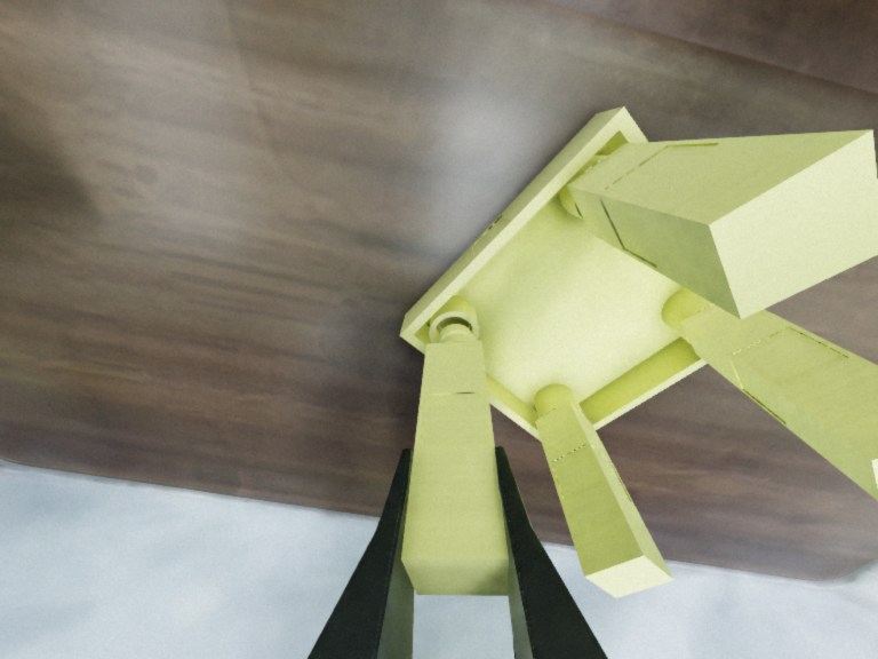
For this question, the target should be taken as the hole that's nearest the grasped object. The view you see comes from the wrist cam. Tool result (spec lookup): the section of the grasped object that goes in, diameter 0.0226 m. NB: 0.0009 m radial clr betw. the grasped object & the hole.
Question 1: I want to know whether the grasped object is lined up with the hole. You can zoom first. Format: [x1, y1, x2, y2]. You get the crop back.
[350, 260, 540, 450]
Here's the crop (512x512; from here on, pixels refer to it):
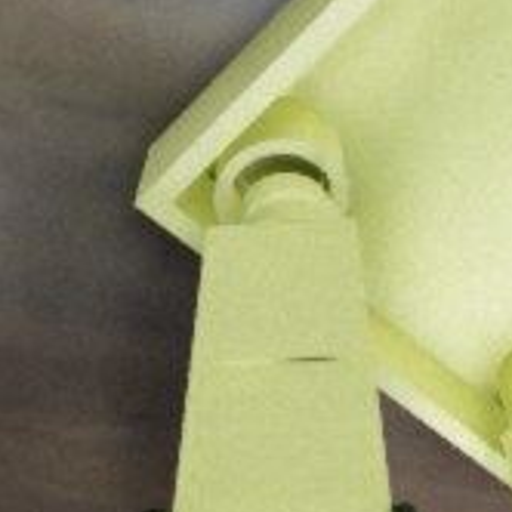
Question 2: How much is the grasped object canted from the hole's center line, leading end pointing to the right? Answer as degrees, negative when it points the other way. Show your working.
Leading end at (285,207)
50 mm back along its center line: (286,367)
If it were straight, that would be at (290,348)
The difference has a component of 4.0 px to the left
At about 5.47 px/mm, that's 4.0 / 5.47 = 0.7 mm
Its back end leans asin(0.7 / 50) = 1° that way, so its leading end points to the right
=> 1
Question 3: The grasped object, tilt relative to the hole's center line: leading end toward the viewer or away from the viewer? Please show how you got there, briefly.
If it were straight, the grasped object would be seen about 31° from end-on
It's seen about 36° from end-on
Its back end leans 36 - 31 = 5° away from the viewer, so its leading end points toward the viewer
=> Toward
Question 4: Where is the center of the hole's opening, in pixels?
(281,200)
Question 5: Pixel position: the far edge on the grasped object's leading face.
(286,242)
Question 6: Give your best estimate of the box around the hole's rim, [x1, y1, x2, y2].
[229, 153, 333, 243]
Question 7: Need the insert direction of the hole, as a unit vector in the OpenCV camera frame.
[0.03, -0.49, 0.87]
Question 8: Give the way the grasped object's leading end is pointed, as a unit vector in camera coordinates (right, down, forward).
[0.04, -0.57, 0.82]
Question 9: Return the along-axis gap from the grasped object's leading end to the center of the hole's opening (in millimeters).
4.0 mm
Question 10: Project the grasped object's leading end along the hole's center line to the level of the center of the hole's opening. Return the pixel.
(285,199)
